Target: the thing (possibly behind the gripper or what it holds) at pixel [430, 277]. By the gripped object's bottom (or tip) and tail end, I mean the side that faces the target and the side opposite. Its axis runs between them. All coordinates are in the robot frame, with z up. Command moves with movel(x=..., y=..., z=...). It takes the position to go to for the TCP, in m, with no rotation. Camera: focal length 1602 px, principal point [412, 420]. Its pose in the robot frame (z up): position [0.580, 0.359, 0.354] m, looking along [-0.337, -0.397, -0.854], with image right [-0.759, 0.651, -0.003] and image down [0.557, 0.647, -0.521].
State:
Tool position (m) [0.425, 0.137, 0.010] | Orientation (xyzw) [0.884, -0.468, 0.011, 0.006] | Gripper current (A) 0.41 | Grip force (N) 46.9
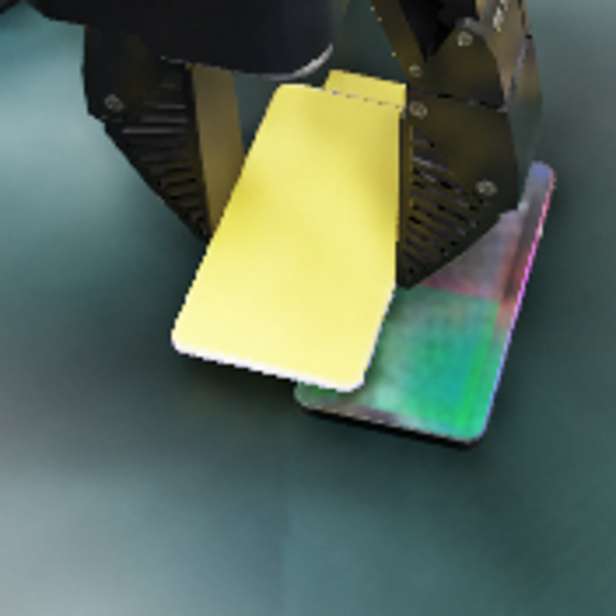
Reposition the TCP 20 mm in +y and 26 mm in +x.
movel(x=0.451, y=0.157, z=0.010)
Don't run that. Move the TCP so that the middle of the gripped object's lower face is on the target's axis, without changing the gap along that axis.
movel(x=0.409, y=0.166, z=0.010)
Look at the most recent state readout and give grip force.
46.9 N
